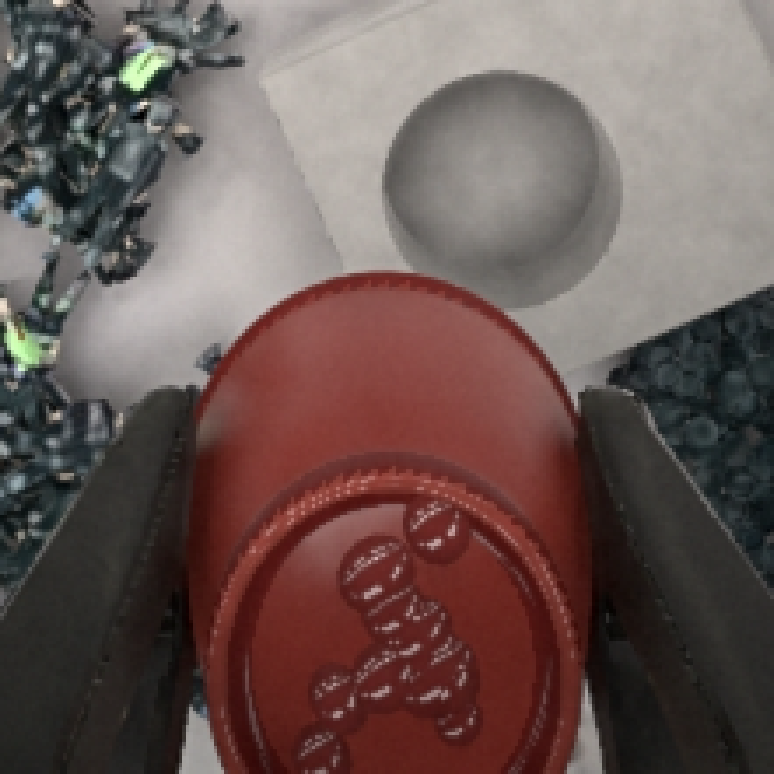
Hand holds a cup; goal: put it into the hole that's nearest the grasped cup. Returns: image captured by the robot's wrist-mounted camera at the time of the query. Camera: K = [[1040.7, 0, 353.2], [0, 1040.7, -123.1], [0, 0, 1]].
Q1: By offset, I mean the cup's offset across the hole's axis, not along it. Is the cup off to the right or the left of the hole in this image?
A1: The left
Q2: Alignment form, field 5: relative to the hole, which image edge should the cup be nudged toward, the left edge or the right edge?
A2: Right edge
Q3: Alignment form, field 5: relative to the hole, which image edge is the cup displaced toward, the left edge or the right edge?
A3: Left edge
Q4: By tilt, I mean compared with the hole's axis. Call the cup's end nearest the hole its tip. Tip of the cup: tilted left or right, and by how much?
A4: Left by 2°
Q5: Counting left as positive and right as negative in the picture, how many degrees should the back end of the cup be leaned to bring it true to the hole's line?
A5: 2°
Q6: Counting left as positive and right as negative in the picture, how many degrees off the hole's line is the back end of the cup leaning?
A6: -2°
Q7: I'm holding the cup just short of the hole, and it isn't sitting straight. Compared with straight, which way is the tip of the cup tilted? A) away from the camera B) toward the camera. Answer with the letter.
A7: A
